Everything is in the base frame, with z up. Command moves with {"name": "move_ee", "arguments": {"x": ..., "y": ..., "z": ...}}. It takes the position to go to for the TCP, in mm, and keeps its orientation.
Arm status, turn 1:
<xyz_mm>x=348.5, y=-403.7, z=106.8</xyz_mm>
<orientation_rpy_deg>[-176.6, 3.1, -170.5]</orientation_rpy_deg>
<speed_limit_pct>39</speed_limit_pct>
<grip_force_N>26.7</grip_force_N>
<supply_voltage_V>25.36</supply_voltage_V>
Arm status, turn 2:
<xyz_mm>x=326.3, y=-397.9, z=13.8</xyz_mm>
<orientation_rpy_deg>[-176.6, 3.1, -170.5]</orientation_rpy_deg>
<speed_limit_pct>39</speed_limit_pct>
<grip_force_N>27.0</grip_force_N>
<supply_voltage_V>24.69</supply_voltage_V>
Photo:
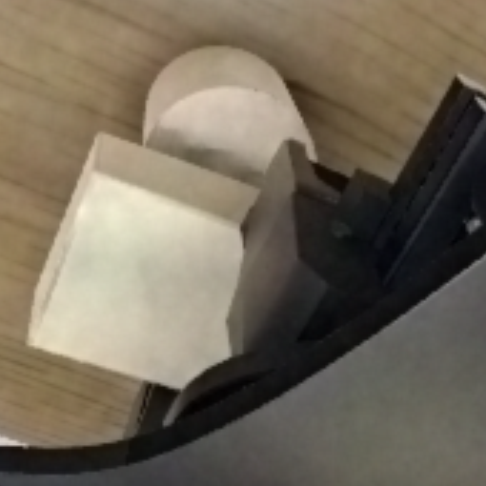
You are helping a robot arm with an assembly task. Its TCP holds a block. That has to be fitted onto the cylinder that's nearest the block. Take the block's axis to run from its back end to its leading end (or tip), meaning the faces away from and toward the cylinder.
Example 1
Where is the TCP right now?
x=326.3, y=-397.9, z=13.8
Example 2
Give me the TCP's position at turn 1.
x=348.5, y=-403.7, z=106.8
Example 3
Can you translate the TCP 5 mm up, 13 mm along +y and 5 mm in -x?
{"name": "move_ee", "arguments": {"x": 321.3, "y": -384.9, "z": 18.8}}
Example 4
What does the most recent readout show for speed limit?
39%
